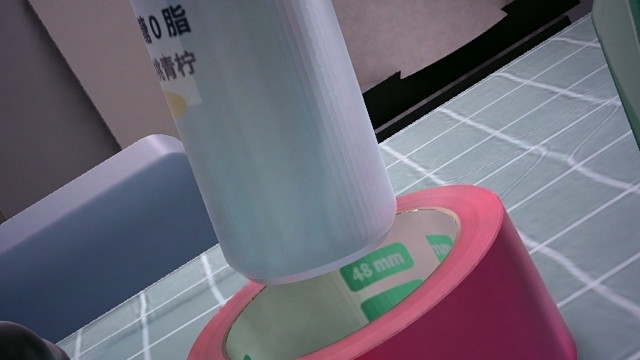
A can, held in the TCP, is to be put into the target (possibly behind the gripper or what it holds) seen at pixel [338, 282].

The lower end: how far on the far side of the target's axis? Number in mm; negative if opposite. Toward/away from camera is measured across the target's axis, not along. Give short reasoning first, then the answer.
Lower end at (319, 253), target at (338, 282)
Gap along the axis ≈ 7.7 mm
Pushed straight in, it lands at (332, 275)
Its miss has a component of 9.0 px to the far side
Scale that way ≈ 1.17 px/mm
Offset = 9.0 / 1.17 = 7.7 mm
So: 7.7
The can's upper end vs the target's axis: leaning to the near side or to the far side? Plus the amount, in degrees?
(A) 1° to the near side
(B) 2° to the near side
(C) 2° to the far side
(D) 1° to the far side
C
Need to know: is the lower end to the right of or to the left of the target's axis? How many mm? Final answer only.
Left, 0.6 mm
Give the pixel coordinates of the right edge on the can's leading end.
(390, 227)
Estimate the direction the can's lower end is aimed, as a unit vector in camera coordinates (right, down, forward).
[0.32, 0.93, 0.21]
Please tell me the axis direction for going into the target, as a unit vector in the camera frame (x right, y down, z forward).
[0.49, 0.84, 0.25]
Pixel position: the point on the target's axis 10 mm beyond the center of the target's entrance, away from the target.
(321, 252)
